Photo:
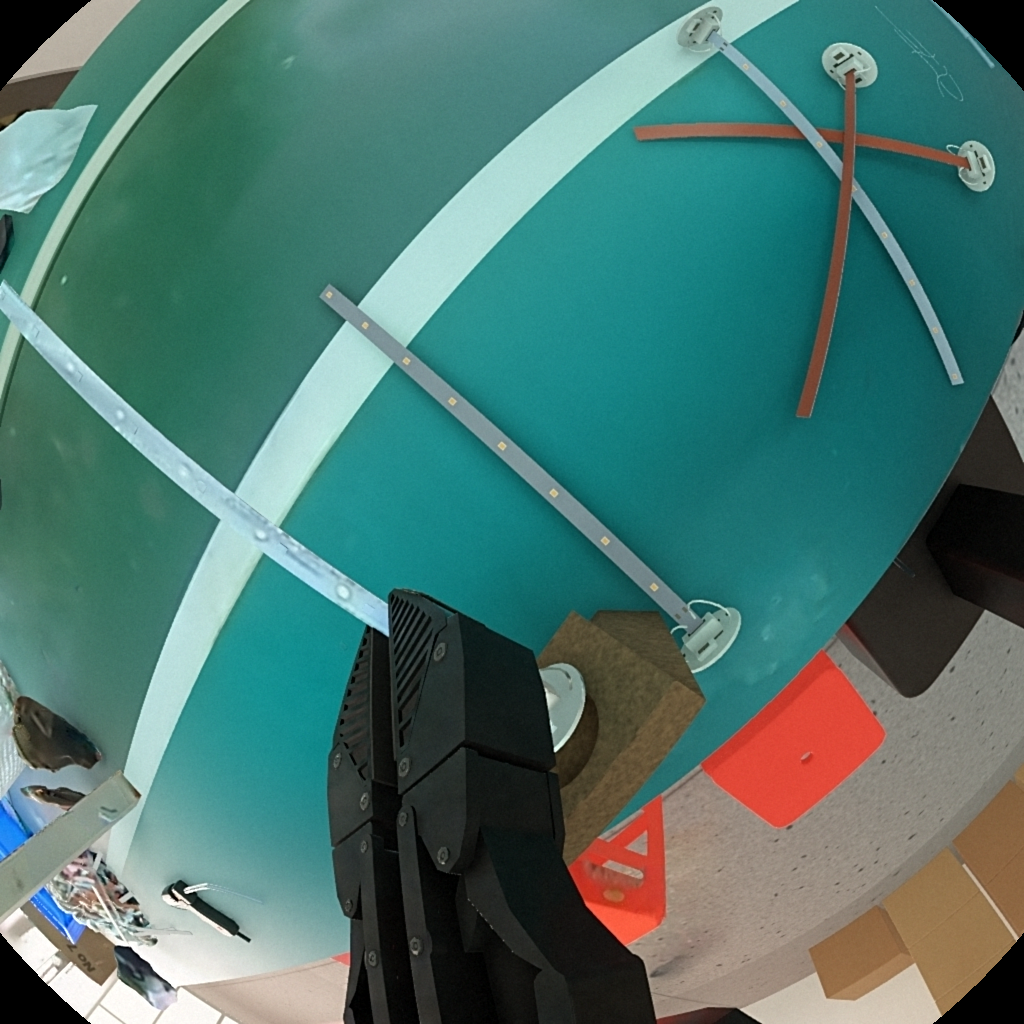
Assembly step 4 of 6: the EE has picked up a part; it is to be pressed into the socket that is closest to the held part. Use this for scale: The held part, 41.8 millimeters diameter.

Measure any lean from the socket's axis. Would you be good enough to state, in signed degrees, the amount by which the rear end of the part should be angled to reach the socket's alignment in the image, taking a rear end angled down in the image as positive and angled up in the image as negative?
+3°
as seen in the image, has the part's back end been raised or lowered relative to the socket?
it's been raised.
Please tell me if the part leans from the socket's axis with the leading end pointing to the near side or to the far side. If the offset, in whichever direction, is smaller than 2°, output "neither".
Near side
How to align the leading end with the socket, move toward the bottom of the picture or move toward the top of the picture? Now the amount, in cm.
Down, 0.79 cm
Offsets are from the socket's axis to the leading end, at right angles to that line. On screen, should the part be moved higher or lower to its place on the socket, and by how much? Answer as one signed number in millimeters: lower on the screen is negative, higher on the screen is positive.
-7.9 mm
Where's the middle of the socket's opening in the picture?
(550, 737)
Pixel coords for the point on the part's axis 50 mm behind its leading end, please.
(438, 650)
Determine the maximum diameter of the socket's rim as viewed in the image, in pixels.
117 px
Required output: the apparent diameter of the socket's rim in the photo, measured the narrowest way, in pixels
80 px
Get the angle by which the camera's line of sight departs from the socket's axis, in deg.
48°
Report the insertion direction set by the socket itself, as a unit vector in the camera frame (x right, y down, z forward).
[0.72, 0.57, 0.39]
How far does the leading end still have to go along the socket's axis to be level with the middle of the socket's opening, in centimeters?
0.83 cm
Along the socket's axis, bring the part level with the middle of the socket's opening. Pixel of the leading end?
(559, 720)
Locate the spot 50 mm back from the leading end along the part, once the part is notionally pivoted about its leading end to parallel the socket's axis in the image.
(440, 659)
